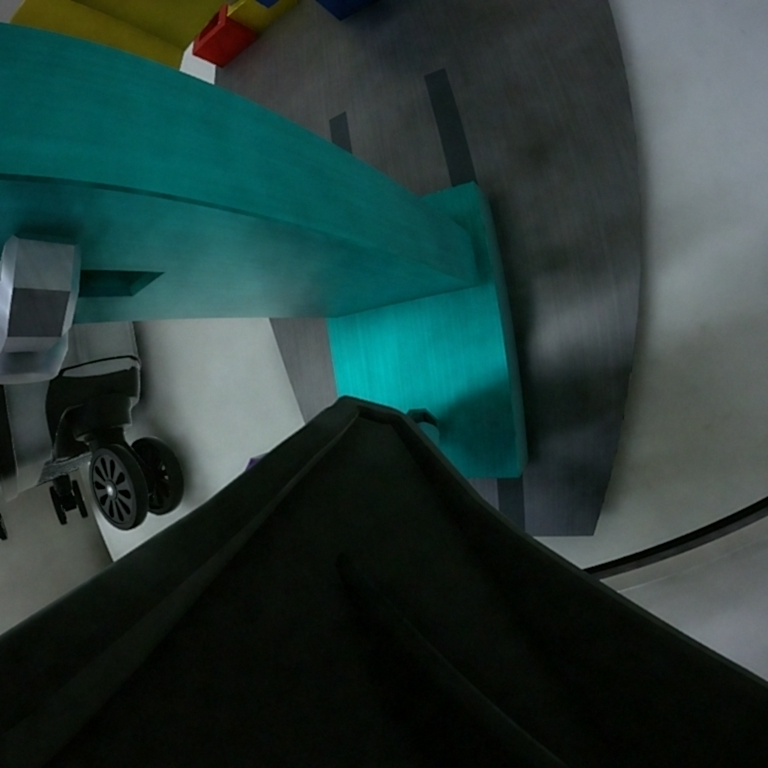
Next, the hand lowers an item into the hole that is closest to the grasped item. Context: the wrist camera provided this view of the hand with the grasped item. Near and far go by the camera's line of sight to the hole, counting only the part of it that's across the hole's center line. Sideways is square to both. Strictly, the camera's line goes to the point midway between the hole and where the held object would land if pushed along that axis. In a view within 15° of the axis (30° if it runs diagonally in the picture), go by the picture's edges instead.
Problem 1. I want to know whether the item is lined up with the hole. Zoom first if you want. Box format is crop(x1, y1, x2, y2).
crop(380, 370, 500, 490)
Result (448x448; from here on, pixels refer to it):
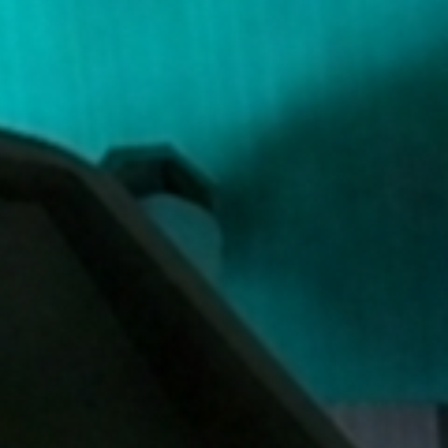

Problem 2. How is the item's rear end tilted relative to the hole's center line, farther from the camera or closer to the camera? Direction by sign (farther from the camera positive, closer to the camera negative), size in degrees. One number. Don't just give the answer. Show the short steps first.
If it were straight, the item would be seen about 28° from end-on
It's seen about 27° from end-on
Its rear end leans 28 - 27 = 1° closer to the camera, so its leading end points farther from the camera
Answer: -1

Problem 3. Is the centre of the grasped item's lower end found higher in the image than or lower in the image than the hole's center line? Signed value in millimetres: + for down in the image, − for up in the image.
+2.4

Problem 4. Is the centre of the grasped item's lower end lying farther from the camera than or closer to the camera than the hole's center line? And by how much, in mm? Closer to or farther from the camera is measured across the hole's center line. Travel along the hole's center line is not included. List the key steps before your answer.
Leading end at (189, 238), hole at (149, 223)
Gap along the axis ≈ 0.6 mm
Pushed straight in, it lands at (192, 236)
Its miss has a component of 31.0 px closer to the camera
Scale that way ≈ 12.26 px/mm
Offset = 31.0 / 12.26 = 2.5 mm
Answer: 2.5 mm closer
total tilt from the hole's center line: 1°
